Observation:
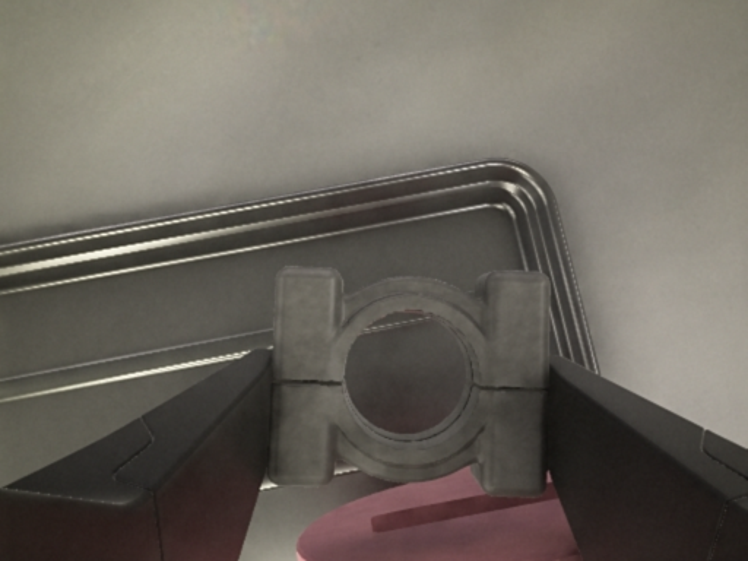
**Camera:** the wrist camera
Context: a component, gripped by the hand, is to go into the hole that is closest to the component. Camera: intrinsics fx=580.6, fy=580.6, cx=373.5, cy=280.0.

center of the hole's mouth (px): (479, 503)

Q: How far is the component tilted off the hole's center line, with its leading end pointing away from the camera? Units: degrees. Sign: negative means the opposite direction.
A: 5

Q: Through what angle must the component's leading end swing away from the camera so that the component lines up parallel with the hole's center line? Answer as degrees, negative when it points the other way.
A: -5

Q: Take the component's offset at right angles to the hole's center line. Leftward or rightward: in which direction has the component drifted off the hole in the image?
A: Leftward

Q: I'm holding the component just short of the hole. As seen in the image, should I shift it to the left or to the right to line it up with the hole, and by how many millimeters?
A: To the right, 13.9 mm
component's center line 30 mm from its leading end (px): (411, 319)

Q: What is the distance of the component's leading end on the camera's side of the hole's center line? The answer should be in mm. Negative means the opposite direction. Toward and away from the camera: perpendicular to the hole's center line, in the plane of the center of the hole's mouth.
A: 34.7

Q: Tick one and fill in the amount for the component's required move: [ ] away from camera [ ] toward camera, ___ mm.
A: Away from camera, 34.7 mm

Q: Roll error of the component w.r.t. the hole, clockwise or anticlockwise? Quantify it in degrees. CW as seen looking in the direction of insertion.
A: clockwise, 1°
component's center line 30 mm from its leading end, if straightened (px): (377, 322)
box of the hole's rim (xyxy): [370, 477, 599, 534]
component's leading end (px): (406, 485)

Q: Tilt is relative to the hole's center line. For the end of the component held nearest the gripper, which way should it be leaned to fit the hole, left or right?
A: left

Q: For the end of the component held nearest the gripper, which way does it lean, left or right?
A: right
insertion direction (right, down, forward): [0.17, 0.97, -0.16]
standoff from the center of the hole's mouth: 13.0 mm
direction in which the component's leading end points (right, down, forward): [-0.04, 1.00, -0.07]
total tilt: 13°
